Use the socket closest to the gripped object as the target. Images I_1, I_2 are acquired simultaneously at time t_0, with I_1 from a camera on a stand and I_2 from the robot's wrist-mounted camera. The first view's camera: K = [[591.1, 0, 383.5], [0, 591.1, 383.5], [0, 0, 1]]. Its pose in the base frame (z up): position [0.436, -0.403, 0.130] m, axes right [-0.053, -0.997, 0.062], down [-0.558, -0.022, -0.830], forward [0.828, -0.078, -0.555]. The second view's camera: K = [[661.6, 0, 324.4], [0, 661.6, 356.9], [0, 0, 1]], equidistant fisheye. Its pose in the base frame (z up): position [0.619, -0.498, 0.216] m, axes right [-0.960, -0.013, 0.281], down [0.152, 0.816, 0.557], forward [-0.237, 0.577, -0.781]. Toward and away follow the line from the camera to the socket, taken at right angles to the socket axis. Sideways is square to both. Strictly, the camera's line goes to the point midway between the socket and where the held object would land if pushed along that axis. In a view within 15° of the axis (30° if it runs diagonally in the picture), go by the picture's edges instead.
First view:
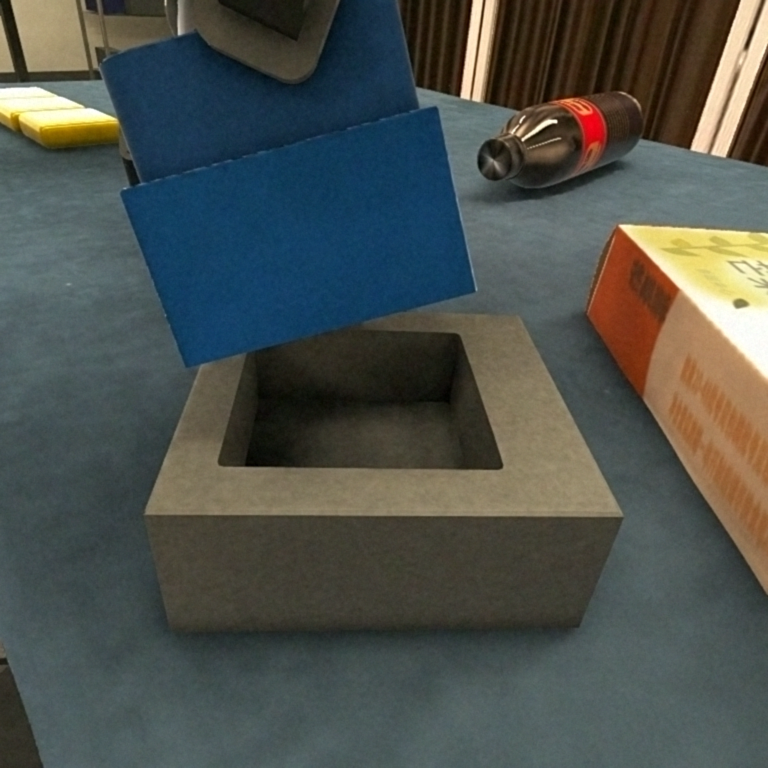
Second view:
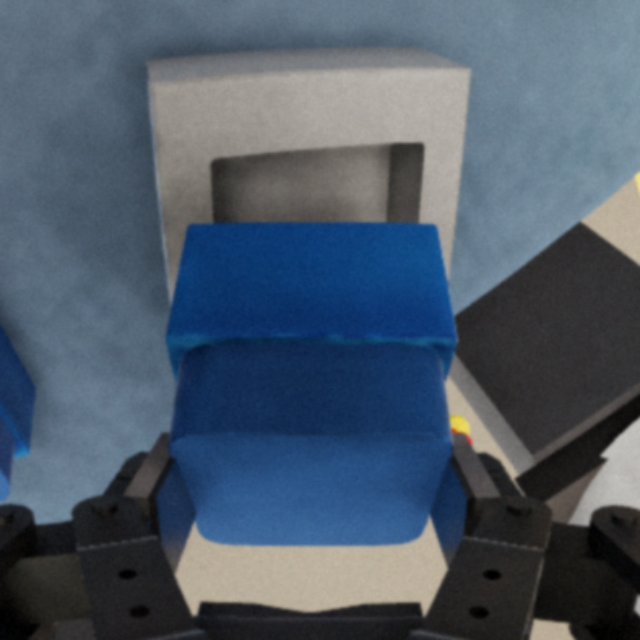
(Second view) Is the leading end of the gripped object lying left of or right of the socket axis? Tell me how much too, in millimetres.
11.2 mm left
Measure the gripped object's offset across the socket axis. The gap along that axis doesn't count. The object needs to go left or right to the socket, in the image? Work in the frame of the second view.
Right
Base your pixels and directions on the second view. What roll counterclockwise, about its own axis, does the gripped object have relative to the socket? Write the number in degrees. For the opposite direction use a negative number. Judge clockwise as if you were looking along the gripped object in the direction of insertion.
2.3
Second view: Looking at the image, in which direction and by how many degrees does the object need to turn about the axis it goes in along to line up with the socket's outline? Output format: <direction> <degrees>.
clockwise 2.3
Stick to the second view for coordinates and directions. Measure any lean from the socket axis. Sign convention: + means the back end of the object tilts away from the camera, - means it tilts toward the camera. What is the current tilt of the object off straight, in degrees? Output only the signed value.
+8.8
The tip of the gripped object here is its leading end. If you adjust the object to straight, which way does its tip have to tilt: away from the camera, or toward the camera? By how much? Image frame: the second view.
Away from the camera, 8.8 degrees
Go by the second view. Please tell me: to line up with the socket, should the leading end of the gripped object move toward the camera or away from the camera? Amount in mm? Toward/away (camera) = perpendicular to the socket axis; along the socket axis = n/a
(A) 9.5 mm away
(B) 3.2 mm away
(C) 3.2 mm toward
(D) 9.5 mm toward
C
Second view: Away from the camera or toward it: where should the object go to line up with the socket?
Toward it
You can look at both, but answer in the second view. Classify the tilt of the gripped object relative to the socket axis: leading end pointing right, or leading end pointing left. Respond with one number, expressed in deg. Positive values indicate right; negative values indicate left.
21.1
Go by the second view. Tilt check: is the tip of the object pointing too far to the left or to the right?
right
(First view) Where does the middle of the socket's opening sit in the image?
[360, 387]
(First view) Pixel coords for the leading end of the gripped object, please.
[332, 302]
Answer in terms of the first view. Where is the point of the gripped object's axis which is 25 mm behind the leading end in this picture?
[305, 205]
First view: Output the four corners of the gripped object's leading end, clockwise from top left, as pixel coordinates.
[235, 310], [434, 257], [479, 291], [183, 369]
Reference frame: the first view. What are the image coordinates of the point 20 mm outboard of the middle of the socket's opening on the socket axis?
[363, 321]
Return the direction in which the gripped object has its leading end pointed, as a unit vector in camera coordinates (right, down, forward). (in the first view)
[0.25, 0.91, 0.32]
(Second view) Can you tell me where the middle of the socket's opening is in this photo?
[320, 248]
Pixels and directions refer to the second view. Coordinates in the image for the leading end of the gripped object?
[311, 308]
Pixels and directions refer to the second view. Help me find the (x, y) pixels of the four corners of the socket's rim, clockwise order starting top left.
[209, 157], [425, 141], [409, 323], [223, 351]
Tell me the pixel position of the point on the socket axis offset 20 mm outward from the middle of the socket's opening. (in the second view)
[340, 278]
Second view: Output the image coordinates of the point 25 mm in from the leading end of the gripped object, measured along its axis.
[311, 379]
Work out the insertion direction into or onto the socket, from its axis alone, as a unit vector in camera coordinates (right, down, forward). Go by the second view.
[-0.28, -0.56, 0.78]
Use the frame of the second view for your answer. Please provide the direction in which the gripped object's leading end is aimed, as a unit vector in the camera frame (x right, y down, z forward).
[-0.01, -0.79, 0.61]
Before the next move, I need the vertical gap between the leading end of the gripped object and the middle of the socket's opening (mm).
20.8
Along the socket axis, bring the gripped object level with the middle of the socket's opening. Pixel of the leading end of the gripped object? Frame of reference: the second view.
[294, 274]
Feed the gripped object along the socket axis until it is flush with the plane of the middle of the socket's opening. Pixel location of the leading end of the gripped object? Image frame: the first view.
[331, 369]
